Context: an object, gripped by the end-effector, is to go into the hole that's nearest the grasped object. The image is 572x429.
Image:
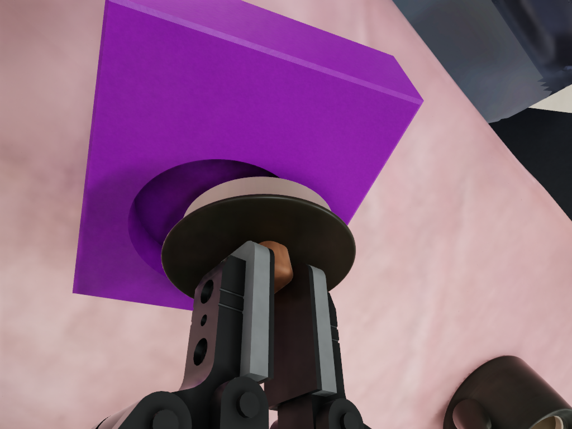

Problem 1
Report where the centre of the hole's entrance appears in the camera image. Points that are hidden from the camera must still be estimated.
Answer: (220, 232)
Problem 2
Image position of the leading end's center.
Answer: (258, 230)
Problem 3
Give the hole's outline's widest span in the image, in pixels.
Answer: 179
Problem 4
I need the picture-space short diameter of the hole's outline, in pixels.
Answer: 130
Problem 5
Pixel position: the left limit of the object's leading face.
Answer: (182, 231)
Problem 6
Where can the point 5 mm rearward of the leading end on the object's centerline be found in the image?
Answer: (259, 242)
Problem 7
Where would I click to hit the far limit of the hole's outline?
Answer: (223, 289)
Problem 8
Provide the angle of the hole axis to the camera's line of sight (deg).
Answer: 44
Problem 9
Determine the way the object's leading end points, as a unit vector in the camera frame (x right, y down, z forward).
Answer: [-0.07, -0.75, 0.66]
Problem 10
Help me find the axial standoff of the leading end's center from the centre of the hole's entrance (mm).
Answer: 5
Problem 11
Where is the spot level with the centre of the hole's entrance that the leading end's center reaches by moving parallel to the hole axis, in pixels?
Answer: (258, 220)
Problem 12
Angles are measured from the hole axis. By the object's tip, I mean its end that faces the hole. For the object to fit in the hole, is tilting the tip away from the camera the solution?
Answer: Yes
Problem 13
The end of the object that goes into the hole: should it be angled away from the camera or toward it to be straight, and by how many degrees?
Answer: Away from the camera, 7°
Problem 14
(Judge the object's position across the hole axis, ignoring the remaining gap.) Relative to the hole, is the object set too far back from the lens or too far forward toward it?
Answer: Too far forward toward the lens, 5 mm.
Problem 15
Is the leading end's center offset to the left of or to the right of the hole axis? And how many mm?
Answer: 13 mm right
